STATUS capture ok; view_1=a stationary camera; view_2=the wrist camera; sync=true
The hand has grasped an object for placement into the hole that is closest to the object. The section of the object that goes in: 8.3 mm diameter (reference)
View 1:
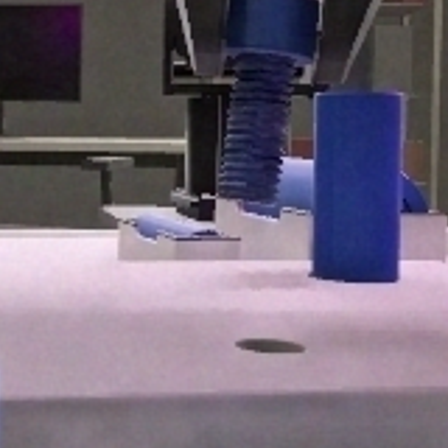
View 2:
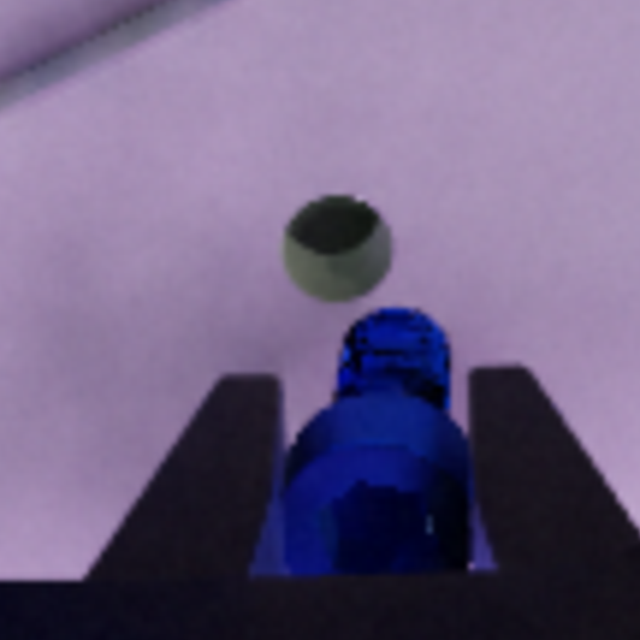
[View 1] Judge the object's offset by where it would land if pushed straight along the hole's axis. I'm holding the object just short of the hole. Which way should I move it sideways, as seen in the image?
Right.
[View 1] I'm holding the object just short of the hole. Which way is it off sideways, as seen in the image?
Left.
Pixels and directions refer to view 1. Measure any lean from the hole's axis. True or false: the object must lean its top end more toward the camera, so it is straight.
True
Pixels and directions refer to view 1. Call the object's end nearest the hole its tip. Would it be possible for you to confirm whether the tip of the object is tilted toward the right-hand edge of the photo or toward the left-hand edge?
It is tilted toward the left-hand edge.
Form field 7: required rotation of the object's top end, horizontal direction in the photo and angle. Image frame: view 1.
Left, 7.3°
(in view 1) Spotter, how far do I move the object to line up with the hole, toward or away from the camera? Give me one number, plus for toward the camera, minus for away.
+3 mm
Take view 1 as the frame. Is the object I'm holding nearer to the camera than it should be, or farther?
It's farther than it should be.
